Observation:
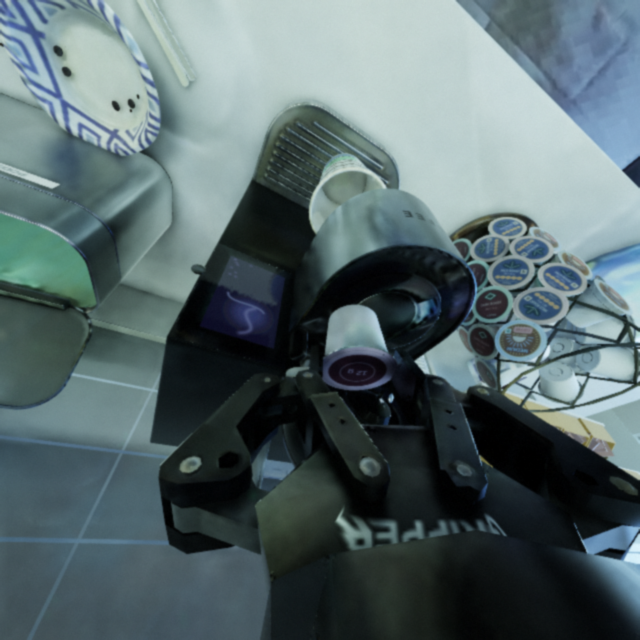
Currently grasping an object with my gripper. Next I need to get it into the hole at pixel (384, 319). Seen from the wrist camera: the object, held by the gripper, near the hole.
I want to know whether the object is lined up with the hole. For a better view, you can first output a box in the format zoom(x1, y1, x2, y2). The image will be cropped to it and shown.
zoom(280, 200, 530, 450)
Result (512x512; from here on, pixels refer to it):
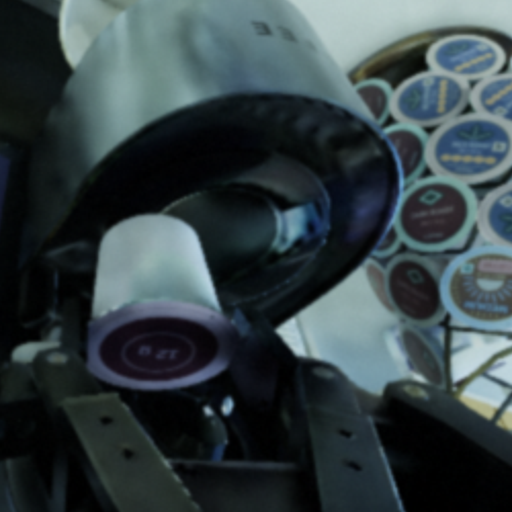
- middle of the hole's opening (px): [214, 244]
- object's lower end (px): [148, 249]
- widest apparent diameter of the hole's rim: 147 px
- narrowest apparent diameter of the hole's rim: 96 px
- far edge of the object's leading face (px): [156, 280]
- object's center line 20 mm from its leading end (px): [152, 291]
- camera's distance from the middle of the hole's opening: 20.4 cm
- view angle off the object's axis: 47 deg
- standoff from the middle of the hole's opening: 0.0042 m
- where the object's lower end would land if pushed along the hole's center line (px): [147, 240]
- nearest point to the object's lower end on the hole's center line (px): [216, 252]
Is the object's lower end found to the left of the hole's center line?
yes
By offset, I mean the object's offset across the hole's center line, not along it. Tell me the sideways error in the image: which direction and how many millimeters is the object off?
Left, 24.1 mm
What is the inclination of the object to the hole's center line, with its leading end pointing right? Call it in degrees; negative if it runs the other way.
1
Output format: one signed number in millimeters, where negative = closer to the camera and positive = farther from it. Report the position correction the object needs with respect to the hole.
8.2
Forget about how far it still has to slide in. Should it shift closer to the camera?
No
